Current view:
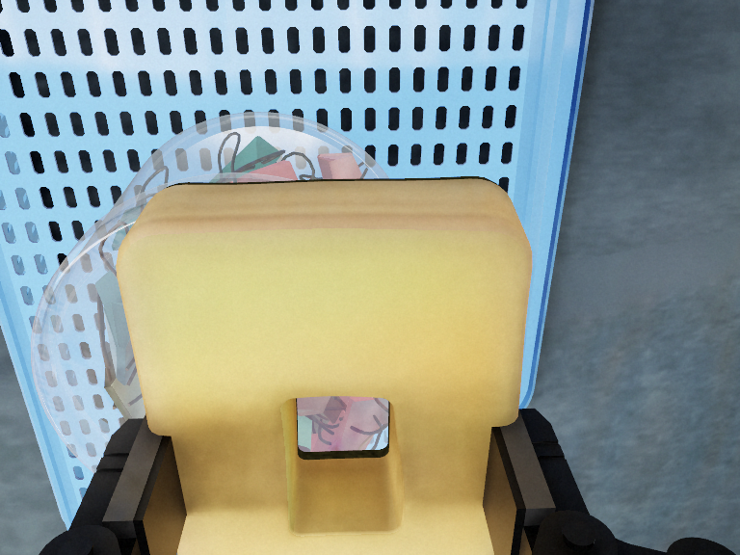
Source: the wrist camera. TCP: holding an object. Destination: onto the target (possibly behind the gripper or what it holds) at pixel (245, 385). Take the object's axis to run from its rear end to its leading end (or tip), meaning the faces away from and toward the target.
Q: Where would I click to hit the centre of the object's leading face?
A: [336, 396]

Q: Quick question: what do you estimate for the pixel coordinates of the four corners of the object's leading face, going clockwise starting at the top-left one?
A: [141, 179], [512, 174], [469, 545], [210, 554]

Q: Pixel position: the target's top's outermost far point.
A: [240, 529]

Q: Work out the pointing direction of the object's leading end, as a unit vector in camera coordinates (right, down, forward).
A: [-0.04, -0.50, 0.86]

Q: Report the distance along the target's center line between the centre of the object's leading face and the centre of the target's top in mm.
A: 4 mm

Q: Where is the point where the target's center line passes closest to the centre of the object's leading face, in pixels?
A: [243, 396]

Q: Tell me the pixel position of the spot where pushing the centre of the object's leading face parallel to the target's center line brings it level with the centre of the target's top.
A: [335, 385]

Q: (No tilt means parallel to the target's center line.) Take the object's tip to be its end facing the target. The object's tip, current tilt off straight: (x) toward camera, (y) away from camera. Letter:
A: x

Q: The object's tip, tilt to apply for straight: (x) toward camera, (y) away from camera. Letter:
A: y

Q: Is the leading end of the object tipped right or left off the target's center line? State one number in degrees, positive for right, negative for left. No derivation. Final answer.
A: 1

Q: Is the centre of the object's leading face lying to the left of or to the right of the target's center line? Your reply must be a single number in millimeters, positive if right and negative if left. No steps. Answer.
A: 22

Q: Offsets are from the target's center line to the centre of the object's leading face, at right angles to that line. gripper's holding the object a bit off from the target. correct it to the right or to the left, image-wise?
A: to the left
